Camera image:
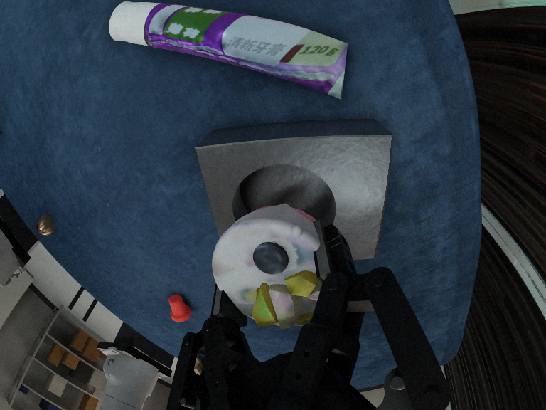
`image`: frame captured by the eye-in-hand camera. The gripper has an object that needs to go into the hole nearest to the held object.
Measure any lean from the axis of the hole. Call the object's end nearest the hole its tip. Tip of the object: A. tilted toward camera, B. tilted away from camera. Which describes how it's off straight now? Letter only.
B

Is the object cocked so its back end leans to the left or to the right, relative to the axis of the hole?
Left

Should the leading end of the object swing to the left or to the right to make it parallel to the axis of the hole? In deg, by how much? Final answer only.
Left, 10°

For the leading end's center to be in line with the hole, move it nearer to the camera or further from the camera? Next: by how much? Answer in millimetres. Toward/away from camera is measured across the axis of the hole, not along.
Nearer, 15 mm

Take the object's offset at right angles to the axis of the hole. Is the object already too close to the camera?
No

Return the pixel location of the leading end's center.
[281, 254]

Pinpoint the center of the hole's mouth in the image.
[283, 212]

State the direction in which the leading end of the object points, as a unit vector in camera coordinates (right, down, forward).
[0.25, -0.30, 0.92]

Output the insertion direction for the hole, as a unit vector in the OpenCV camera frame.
[0.08, -0.55, 0.83]

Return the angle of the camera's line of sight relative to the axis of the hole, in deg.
35°

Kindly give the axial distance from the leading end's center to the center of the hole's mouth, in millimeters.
26 mm

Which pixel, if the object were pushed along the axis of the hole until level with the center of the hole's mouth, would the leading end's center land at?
[283, 229]

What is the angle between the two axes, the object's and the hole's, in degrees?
18°
